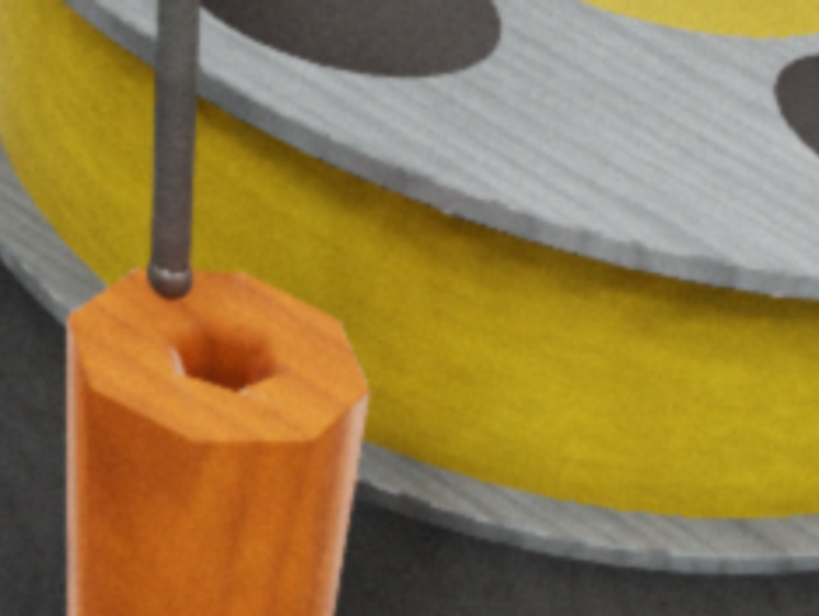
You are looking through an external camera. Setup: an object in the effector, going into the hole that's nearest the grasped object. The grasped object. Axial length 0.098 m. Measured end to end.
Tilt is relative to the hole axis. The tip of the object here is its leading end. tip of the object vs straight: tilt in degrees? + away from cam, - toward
-8°
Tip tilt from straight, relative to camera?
8° toward the camera.
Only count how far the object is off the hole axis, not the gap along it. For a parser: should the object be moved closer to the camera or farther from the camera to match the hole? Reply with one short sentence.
It should be moved closer to the camera.
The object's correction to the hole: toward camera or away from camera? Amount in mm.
Toward camera, 4 mm.
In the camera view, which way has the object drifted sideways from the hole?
To the left
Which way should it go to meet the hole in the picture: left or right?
Right
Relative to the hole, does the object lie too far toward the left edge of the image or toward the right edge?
It lies too far toward the left edge.
